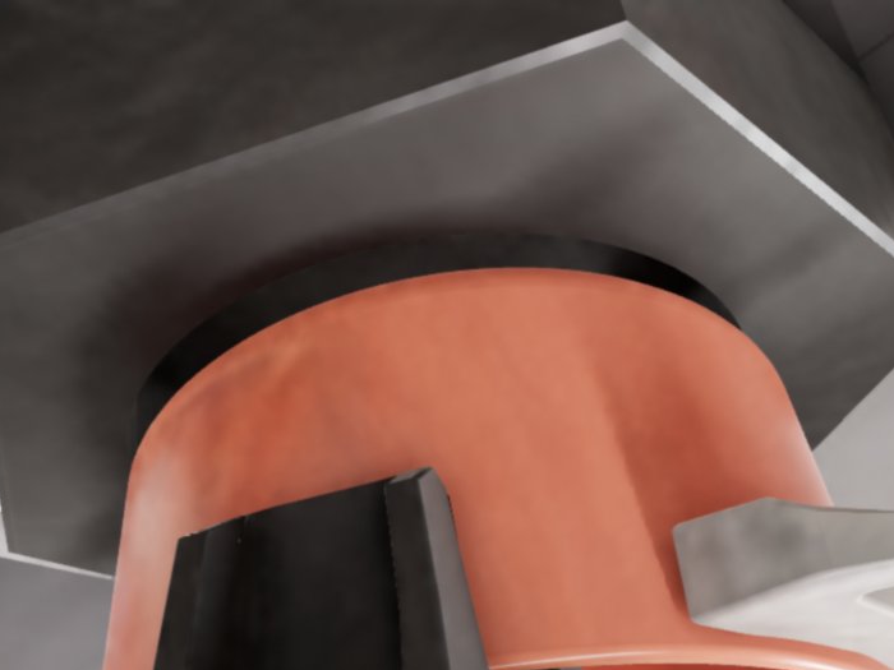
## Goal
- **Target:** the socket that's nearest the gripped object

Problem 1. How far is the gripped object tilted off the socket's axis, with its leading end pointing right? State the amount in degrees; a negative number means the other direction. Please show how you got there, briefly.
Leading end at x=452, y=457
10 mm back along its center line: x=462, y=528
If it were straight, that would be at x=463, y=528
The difference has a component of 1.4 px left
At about 8.29 px/mm, that's 1.4 / 8.29 = 0.2 mm
Its rear end leans asin(0.2 / 10) = 1° that way, so its leading end points right
Final answer: 1
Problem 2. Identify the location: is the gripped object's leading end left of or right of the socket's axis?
right
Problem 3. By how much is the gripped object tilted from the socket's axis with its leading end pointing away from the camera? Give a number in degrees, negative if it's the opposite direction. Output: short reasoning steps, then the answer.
If it were straight, the gripped object would be seen about 60° from end-on
It's seen about 60° from end-on
Its rear end leans 60 - 60 = 0°
Final answer: 0
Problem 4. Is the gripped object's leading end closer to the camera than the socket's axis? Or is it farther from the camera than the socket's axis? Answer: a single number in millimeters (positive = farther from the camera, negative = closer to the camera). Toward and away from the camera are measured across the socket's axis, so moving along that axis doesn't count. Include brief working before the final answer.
Leading end at x=452, y=457, socket at x=439, y=442
Gap along the axis ≈ 8.6 mm
Pushed straight in, it lands at x=443, y=400
Its miss has a component of 40.2 px closer to the camera
Scale that way ≈ 3.98 px/mm
Offset = 40.2 / 3.98 = 10.1 mm
Final answer: -10.1
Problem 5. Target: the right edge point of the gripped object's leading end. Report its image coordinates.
x=759, y=414
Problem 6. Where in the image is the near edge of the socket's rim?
x=405, y=240
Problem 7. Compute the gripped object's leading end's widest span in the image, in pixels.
620
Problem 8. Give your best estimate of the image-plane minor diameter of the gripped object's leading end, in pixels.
317
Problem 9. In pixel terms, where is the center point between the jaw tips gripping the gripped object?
x=345, y=523
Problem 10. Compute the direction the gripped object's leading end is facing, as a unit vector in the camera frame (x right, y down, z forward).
[-0.09, -0.87, 0.48]
